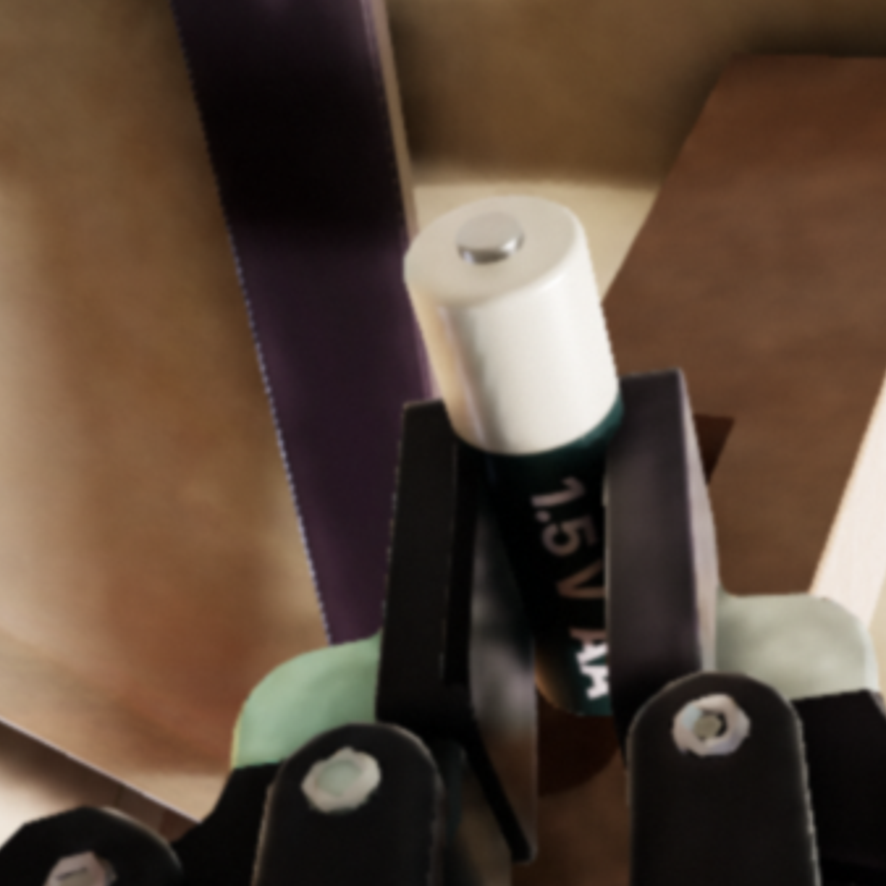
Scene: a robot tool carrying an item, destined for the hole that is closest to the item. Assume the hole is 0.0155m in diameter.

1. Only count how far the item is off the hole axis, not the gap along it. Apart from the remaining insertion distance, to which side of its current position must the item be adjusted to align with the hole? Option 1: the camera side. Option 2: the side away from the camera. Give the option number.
1
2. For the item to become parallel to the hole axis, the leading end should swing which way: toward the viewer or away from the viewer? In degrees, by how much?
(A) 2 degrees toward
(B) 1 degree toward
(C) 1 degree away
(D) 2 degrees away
D
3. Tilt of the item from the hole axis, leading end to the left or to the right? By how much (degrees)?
Left, 1 degree
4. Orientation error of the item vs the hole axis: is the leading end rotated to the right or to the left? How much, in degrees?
Left, 1 degree
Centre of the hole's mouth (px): [546, 730]
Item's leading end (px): [607, 668]
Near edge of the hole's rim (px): [565, 791]
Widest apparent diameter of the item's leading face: 145 px
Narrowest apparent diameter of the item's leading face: 105 px
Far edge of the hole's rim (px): [529, 673]
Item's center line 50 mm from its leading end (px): [488, 234]
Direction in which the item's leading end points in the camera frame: [0.15, 0.67, 0.73]
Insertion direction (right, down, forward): [0.15, 0.64, 0.75]
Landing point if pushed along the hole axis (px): [612, 685]
